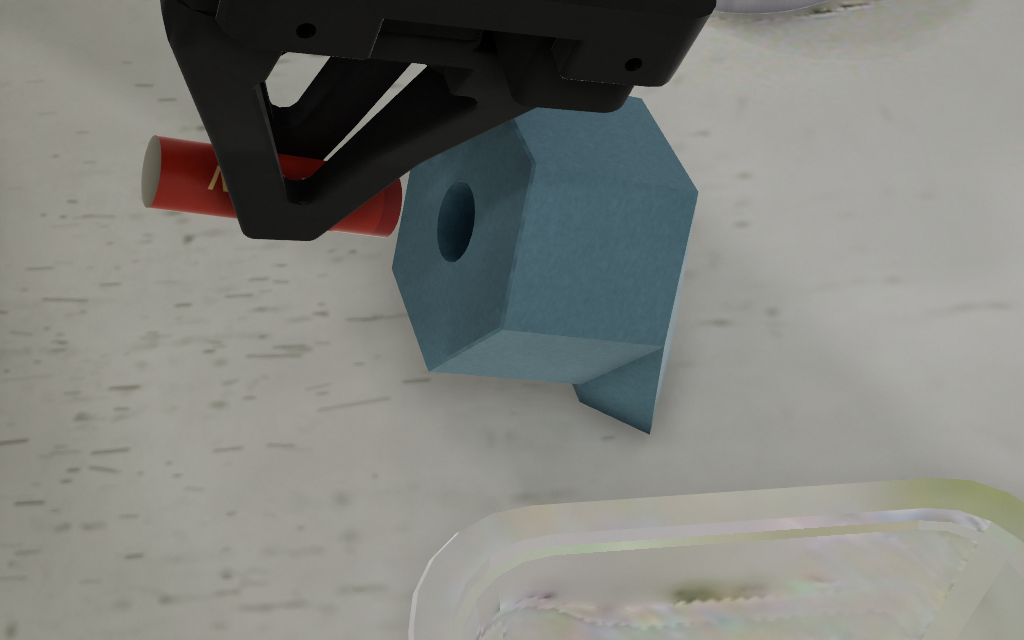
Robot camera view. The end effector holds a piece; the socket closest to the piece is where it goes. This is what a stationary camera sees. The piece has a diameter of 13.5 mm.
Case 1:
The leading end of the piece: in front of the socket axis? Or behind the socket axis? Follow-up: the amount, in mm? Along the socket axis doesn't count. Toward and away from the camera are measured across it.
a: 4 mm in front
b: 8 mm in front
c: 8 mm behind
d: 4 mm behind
a
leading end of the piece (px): (393, 205)
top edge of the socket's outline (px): (461, 180)
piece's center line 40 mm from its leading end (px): (200, 178)
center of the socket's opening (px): (455, 221)
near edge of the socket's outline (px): (474, 224)
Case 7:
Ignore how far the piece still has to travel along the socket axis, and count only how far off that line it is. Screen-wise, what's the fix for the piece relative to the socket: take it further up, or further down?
Take it further down on the screen.
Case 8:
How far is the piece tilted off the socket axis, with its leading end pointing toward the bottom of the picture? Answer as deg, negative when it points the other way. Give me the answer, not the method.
0
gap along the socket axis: 16 mm
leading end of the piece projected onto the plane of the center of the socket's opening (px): (464, 215)
